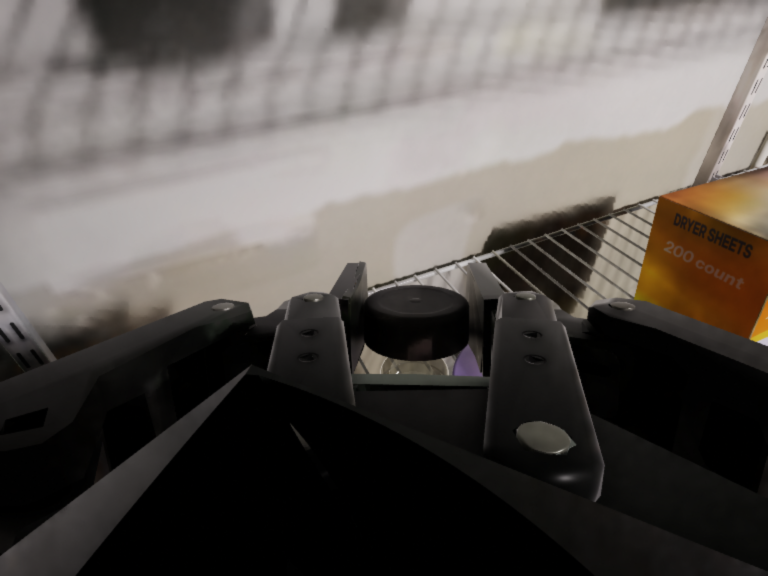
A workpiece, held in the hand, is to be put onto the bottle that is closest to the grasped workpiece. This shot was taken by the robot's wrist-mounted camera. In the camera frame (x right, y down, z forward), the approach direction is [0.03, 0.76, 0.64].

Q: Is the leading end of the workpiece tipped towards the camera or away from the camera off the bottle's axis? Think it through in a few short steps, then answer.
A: If it were straight, the workpiece would be seen about 44° from end-on
It's seen about 65° from end-on
Its tail end leans 65 - 44 = 21° away from the camera, so its leading end points towards the camera
So: Towards
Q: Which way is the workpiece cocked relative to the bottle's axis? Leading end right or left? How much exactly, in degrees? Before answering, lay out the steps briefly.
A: Leading end at x=415, y=337
10 mm back along its center line: x=415, y=305
If it were straight, that would be at x=416, y=312
The difference has a component of 0.7 px left
At about 3.58 px/mm, that's 0.7 / 3.58 = 0.2 mm
Its tail end leans asin(0.2 / 10) = 1° that way, so its leading end points right
So: Right, 1°
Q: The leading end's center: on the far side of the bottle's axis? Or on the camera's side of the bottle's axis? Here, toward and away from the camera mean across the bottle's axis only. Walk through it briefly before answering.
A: Leading end at x=415, y=337, bottle at x=414, y=370
Gap along the axis ≈ 30.8 mm
Pushed straight on, it lands at x=414, y=401
Its miss has a component of 31.1 px towards the camera
Scale that way ≈ 2.34 px/mm
Offset = 31.1 / 2.34 = 13.3 mm
So: Camera's side
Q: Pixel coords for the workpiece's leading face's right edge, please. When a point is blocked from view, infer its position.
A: x=468, y=338
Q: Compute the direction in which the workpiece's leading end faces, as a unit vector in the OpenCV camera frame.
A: [0.02, 0.95, 0.32]
